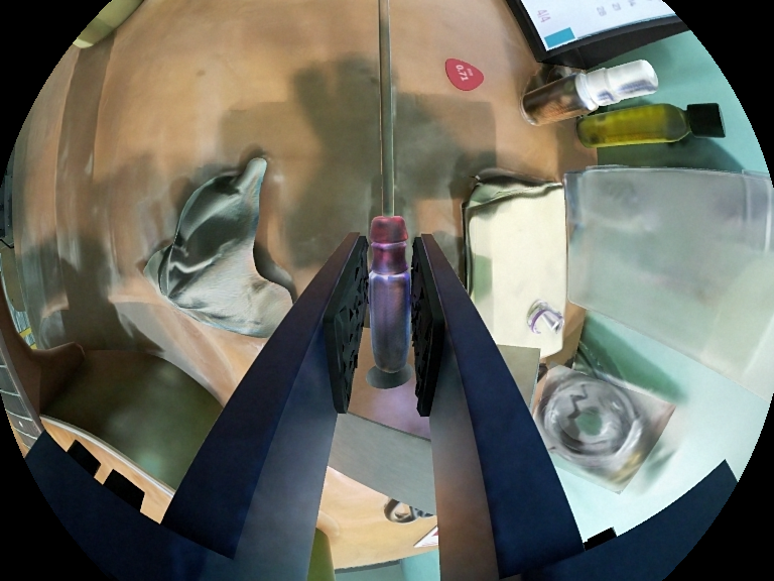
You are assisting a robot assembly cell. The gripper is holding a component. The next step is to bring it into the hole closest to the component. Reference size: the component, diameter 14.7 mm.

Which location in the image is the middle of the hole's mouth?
(389, 373)
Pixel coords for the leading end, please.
(390, 365)
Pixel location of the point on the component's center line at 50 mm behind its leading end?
(388, 237)
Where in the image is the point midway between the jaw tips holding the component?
(389, 270)
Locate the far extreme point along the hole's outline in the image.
(387, 361)
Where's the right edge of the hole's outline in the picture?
(413, 368)
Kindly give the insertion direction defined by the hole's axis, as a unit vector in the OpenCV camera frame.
[0.17, 0.94, 0.31]
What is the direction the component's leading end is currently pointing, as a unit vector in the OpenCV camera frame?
[0.02, 0.94, 0.35]
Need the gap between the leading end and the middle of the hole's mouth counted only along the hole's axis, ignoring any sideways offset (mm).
5.9 mm
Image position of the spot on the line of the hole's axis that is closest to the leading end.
(387, 362)
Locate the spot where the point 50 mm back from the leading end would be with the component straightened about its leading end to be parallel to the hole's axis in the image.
(366, 239)
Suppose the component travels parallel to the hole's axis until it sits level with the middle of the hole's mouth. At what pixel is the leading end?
(393, 376)
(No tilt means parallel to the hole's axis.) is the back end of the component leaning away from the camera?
no
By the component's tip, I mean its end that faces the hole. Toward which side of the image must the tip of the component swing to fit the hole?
Right
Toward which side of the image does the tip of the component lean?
Left
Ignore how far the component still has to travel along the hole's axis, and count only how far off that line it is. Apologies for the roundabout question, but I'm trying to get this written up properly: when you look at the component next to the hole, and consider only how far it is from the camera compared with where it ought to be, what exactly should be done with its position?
Move it farther from the camera
